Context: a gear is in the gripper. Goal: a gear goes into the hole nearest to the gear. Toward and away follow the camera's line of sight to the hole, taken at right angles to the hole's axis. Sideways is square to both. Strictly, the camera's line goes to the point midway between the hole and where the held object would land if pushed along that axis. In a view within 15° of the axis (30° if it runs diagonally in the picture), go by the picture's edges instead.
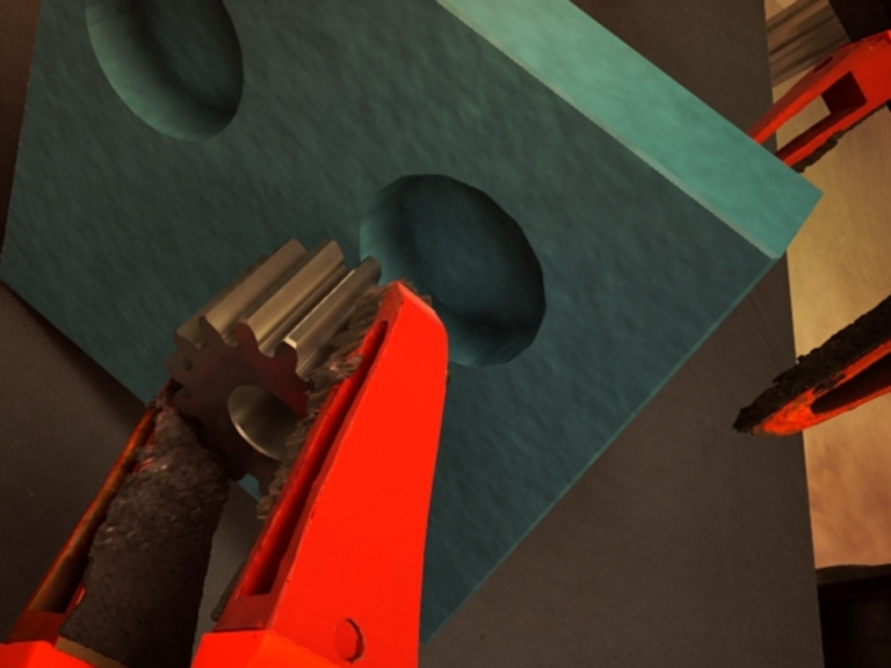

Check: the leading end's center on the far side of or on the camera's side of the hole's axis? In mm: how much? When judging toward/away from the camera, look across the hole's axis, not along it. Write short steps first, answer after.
Leading end at (347, 338), hole at (448, 274)
Gap along the axis ≈ 29.8 mm
Pushed straight in, it lands at (433, 264)
Its miss has a component of 5.4 px away from the camera
Scale that way ≈ 3.67 px/mm
Offset = 5.4 / 3.67 = 1.5 mm
Answer: far side, 1.5 mm

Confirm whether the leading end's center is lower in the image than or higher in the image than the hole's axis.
higher

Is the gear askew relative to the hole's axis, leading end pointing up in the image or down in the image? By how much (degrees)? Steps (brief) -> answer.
Leading end at (347, 338)
20 mm back along its center line: (285, 404)
If it were straight, that would be at (279, 396)
The difference has a component of 9.9 px down in the image
At about 5.96 px/mm, that's 9.9 / 5.96 = 1.7 mm
Its tail end leans asin(1.7 / 20) = 5° that way, so its leading end points up in the image
Answer: up, 5°

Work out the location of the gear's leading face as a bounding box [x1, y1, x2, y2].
[252, 237, 452, 429]

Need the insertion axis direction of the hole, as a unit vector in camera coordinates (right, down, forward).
[0.51, -0.49, 0.71]

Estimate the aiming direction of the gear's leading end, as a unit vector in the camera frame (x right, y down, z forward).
[0.46, -0.56, 0.69]

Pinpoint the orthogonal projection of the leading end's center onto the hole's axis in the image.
(364, 348)
